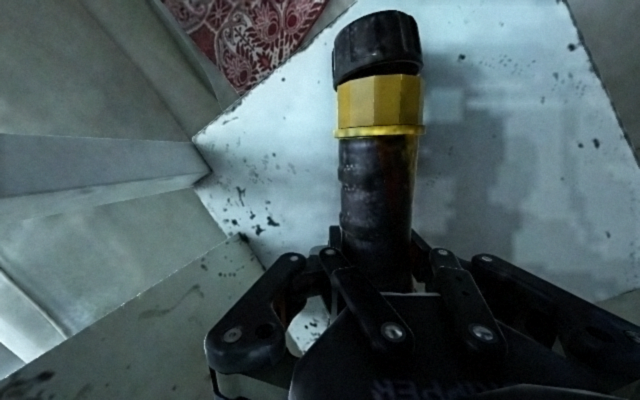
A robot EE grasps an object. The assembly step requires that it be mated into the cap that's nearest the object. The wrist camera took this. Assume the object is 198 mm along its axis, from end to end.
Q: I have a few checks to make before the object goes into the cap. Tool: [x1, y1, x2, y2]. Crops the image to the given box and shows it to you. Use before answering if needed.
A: [190, 0, 580, 390]
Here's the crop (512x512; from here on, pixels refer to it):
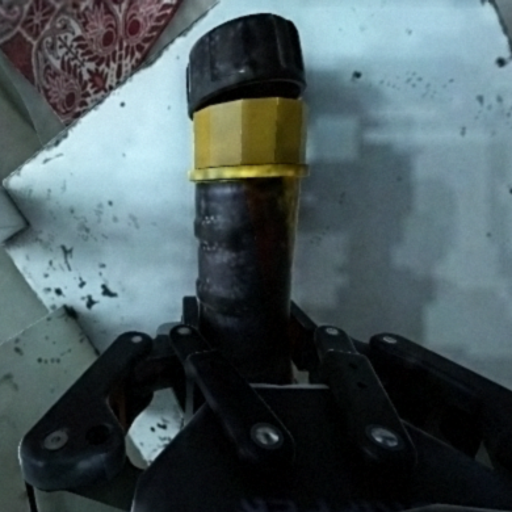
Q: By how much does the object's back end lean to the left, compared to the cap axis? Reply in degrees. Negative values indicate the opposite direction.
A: 7.6
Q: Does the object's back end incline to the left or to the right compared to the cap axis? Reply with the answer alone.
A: Left
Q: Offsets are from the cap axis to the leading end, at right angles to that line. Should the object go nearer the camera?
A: No
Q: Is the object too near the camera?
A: Yes
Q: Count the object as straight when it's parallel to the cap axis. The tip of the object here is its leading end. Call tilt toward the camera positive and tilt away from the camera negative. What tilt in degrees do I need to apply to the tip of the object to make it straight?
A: -4.7°
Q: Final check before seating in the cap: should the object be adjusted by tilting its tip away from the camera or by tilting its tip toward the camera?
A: It should be adjusted by tilting its tip 4.7° away from the camera.
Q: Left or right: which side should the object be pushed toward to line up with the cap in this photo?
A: left
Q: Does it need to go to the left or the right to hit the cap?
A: left
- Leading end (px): (247, 113)
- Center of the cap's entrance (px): (244, 106)
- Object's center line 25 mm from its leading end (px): (246, 176)
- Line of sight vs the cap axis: 72.7°
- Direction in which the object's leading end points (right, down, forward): [-0.04, -0.97, -0.25]
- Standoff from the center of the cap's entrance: 7.7 mm
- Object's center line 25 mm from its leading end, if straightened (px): (254, 175)
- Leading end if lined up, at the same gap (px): (246, 123)
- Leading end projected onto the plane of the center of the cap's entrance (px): (245, 93)
